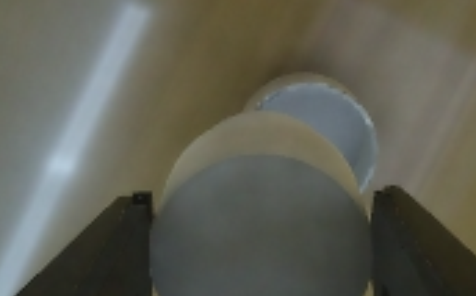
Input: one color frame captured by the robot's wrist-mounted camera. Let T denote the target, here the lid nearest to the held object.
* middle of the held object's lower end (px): (262, 184)
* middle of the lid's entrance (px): (307, 152)
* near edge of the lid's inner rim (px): (290, 90)
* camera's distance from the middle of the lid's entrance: 14.5 cm
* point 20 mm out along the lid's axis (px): (322, 190)
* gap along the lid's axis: 27.1 mm
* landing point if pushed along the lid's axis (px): (253, 134)
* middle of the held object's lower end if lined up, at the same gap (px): (328, 206)

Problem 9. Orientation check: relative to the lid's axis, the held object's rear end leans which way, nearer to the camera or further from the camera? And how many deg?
further, 1°

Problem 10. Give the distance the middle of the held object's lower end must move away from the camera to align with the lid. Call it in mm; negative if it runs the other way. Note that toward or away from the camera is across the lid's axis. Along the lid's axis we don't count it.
7.9

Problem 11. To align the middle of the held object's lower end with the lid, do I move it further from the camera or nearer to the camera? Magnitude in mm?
further, 7.9 mm
